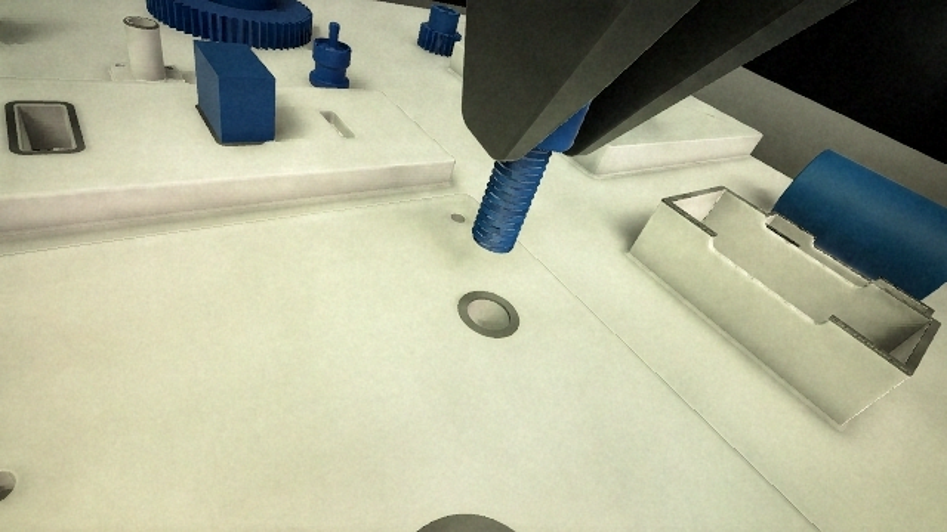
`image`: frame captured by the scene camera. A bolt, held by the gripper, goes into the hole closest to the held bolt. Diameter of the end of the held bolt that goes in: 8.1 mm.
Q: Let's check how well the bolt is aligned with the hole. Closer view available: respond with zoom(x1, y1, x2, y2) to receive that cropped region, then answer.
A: zoom(320, 100, 600, 380)
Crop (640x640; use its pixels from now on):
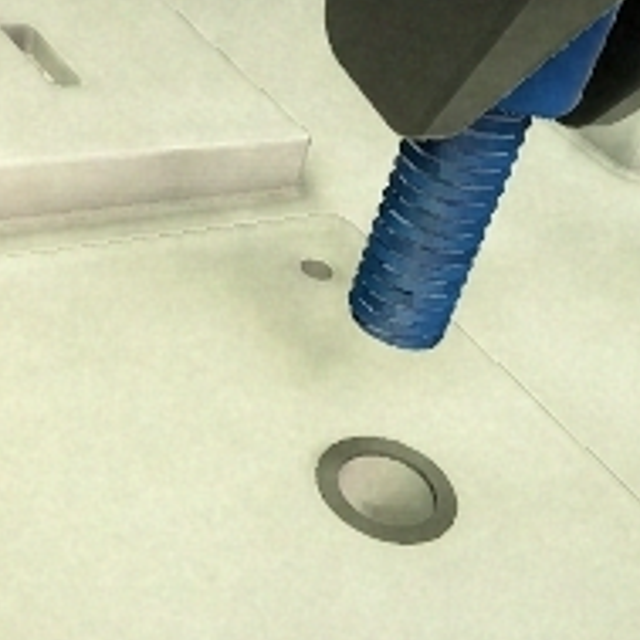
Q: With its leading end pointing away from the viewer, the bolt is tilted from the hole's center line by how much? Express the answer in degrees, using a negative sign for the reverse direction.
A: -1.7
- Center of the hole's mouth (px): [387, 487]
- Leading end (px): [395, 318]
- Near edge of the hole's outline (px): [375, 521]
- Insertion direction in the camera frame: [-0.28, 0.75, 0.60]
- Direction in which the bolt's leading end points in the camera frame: [-0.28, 0.77, 0.58]
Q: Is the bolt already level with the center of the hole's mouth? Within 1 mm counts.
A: No
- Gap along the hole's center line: 15.4 mm
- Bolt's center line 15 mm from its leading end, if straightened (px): [460, 149]
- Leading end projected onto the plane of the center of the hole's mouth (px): [341, 457]
